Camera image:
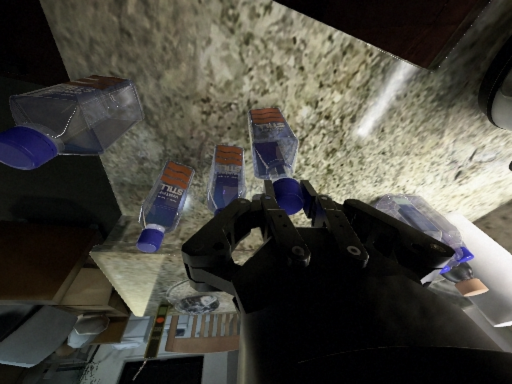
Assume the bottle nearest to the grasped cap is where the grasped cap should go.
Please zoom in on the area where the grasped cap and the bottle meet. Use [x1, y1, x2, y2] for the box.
[230, 130, 330, 230]
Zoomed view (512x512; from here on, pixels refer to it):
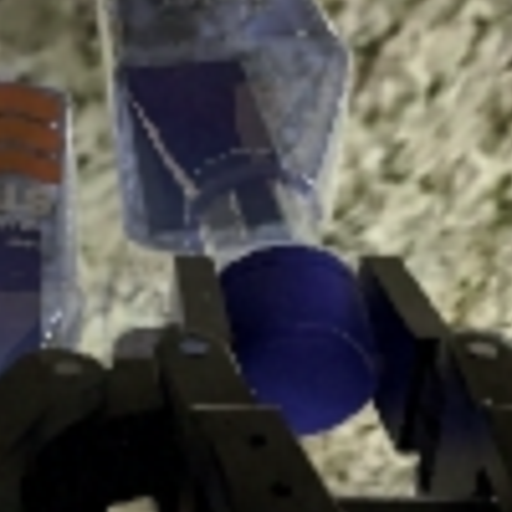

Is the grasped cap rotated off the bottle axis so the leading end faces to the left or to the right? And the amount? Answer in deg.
5.0 deg right

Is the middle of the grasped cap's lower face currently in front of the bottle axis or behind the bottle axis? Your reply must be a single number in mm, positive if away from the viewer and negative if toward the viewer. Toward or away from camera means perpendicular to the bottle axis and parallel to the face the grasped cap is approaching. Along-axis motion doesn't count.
-6.7

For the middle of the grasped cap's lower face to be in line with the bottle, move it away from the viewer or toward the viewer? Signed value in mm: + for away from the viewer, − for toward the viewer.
6.7

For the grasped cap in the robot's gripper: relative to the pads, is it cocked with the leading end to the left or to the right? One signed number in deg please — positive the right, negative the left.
0.6
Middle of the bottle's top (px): (271, 280)
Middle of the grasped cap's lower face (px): (280, 306)
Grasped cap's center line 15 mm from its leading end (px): (290, 361)
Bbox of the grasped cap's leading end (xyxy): [201, 244, 361, 360]
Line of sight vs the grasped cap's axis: 44.0 deg
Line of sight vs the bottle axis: 42.1 deg
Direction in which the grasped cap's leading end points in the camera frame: [0.00, -0.69, 0.72]
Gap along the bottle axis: 15.6 mm
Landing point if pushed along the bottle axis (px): (265, 257)
